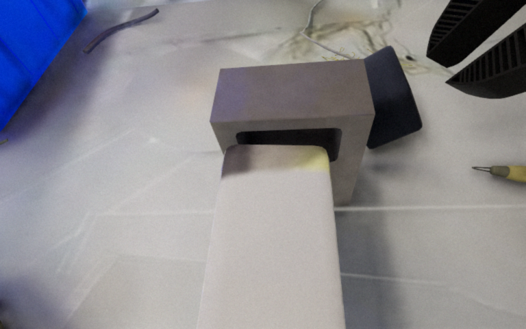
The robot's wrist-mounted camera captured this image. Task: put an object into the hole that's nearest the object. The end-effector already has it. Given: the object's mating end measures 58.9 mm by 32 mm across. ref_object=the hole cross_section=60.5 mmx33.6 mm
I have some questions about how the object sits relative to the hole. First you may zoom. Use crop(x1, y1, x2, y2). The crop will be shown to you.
crop(100, 29, 400, 329)
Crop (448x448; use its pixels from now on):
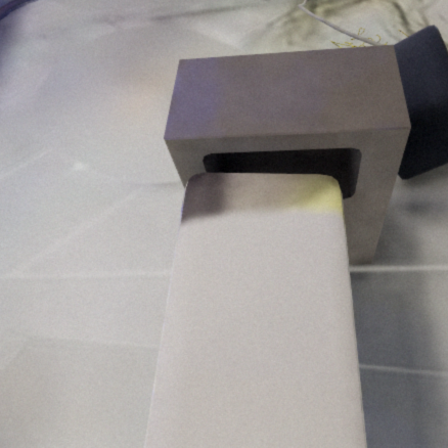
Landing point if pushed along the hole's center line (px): (263, 181)
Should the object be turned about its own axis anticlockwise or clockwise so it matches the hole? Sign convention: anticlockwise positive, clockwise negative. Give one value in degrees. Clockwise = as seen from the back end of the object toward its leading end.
6
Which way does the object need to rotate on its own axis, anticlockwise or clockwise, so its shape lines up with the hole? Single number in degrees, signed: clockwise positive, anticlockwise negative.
-6
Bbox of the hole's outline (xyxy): [200, 147, 363, 202]
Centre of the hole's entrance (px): (281, 177)
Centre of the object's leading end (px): (262, 192)
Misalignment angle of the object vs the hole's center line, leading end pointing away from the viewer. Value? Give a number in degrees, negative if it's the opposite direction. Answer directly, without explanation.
1
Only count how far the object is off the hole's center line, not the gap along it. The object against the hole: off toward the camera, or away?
away
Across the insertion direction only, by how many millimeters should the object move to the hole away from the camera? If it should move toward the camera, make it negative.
-3 mm
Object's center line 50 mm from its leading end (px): (259, 313)
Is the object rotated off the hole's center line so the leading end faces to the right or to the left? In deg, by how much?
0°
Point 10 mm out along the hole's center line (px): (281, 198)
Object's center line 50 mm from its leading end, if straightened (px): (258, 313)
